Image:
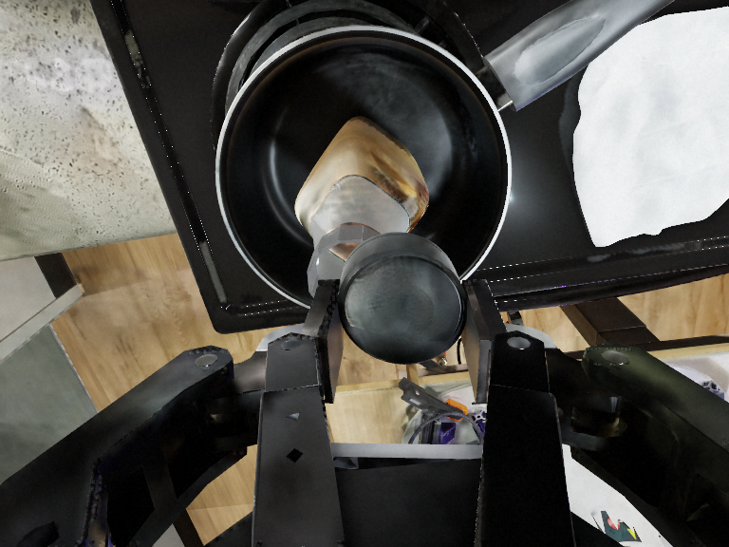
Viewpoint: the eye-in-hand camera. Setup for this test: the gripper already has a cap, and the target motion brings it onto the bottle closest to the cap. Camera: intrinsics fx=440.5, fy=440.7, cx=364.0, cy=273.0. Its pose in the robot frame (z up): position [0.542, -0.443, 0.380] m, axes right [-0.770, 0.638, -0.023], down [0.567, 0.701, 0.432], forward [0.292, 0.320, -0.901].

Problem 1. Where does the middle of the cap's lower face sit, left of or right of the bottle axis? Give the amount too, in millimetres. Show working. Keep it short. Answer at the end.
Leading end at [399, 286], bottle at [351, 281]
Gap along the axis ≈ 17.7 mm
Pushed straight on, it lands at [397, 264]
Its miss has a component of 45.2 px right
Scale that way ≈ 2.64 px/mm
Offset = 45.2 / 2.64 = 17.1 mm
Final answer: Right, 17.1 mm

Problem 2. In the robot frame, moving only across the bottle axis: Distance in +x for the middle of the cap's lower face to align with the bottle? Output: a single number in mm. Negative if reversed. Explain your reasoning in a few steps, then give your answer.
Move right ≈ -17.1 mm, along [-0.77, 0.64, 0.00]
Move away from the camera ≈ 7.0 mm, along [0.64, 0.77, 0.00]
x: -17.1 × -0.77 + 7.0 × 0.64 = 17.6 mm
Final answer: 17.6

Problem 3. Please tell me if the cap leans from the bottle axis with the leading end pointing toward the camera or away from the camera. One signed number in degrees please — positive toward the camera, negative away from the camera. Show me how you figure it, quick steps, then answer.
If it were straight, the cap would be seen about 27° from end-on
It's seen about 23° from end-on
Its rear end leans 27 - 23 = 4° toward the camera, so its leading end points away from the camera
Final answer: -4

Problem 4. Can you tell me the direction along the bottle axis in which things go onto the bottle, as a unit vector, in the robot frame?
[0.00, 0.00, -1.00]

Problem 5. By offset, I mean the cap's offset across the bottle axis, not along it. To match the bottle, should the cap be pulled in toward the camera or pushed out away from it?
Pushed out

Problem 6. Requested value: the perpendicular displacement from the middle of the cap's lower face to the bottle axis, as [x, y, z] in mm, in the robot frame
[17.7, -5.5, 0.0]

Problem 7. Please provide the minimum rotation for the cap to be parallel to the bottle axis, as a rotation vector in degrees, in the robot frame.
[-4, 2, 0]

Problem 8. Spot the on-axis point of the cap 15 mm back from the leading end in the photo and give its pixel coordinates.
[401, 305]

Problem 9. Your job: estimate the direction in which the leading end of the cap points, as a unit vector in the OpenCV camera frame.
[0.04, -0.36, 0.93]
